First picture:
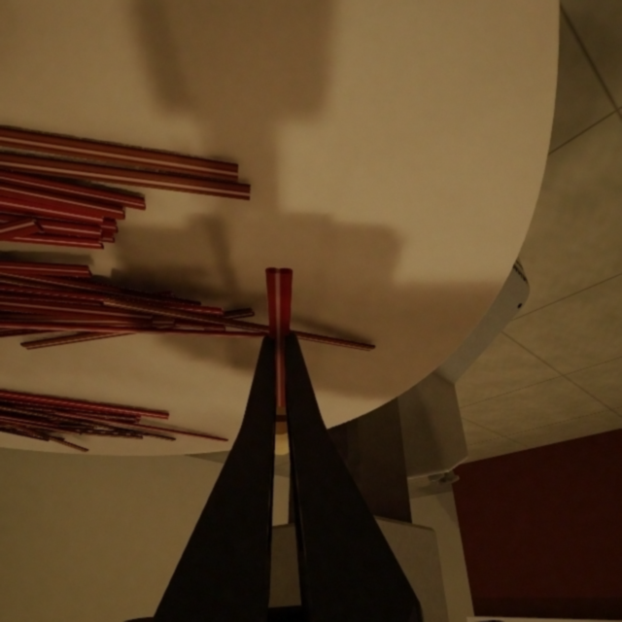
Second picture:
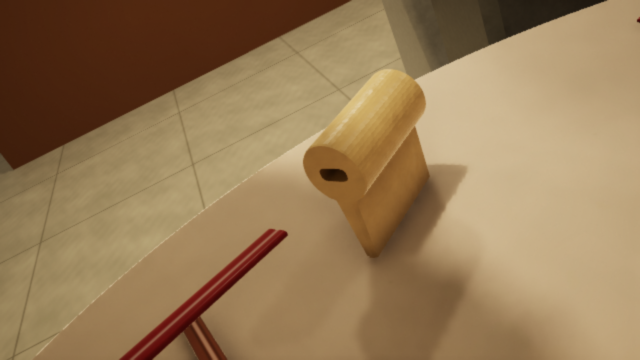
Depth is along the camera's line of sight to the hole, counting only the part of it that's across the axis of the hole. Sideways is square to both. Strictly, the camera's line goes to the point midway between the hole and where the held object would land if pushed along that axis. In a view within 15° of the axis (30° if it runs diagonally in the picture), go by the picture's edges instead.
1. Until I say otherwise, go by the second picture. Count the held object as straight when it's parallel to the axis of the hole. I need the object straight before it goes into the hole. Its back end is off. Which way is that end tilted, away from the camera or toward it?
Toward the camera.
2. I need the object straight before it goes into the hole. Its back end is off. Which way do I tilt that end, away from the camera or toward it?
Away from the camera.
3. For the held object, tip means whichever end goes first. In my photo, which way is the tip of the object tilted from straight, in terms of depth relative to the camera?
Away from the camera
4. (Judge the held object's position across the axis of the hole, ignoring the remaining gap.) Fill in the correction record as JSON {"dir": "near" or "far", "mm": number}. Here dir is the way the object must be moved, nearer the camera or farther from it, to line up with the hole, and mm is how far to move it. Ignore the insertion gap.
{"dir": "far", "mm": 0.9}
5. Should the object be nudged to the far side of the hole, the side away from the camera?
Yes
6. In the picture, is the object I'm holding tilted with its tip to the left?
No
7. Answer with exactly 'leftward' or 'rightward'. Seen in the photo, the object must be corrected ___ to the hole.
rightward
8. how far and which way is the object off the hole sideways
1.7 mm left
